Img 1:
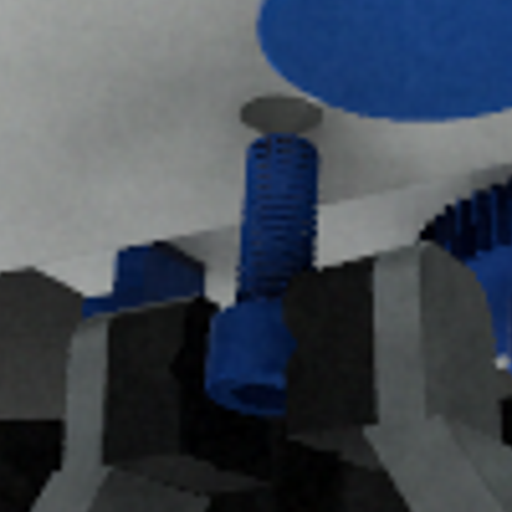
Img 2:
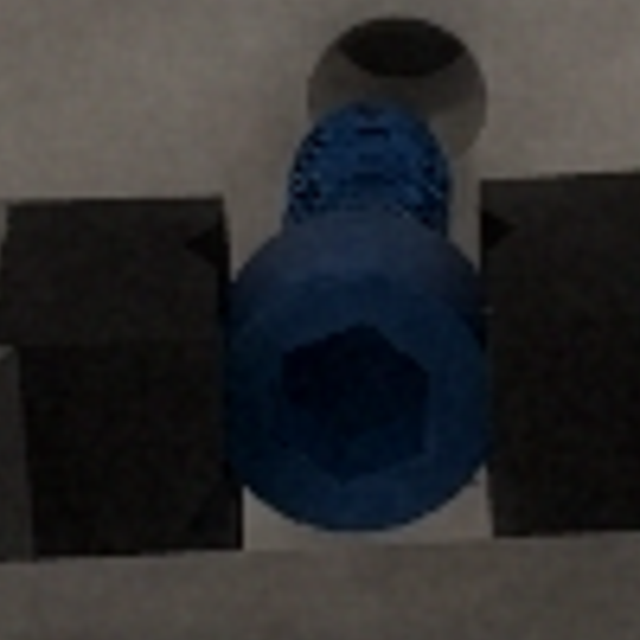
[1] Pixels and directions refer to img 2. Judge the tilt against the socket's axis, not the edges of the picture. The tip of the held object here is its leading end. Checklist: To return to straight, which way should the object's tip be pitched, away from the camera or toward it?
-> The tip should be pitched 3° toward the camera.
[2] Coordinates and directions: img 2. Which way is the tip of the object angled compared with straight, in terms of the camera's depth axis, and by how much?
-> Away from the camera, 3°
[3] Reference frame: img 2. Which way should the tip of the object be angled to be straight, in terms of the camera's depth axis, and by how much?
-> Toward the camera, 3°
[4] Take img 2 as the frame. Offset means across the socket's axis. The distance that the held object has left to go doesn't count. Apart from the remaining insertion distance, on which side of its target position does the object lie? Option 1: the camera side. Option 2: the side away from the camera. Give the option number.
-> 2
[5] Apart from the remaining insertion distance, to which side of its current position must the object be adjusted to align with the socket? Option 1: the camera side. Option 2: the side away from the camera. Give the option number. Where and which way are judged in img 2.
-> 1
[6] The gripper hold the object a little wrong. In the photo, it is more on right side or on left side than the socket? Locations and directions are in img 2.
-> Left side
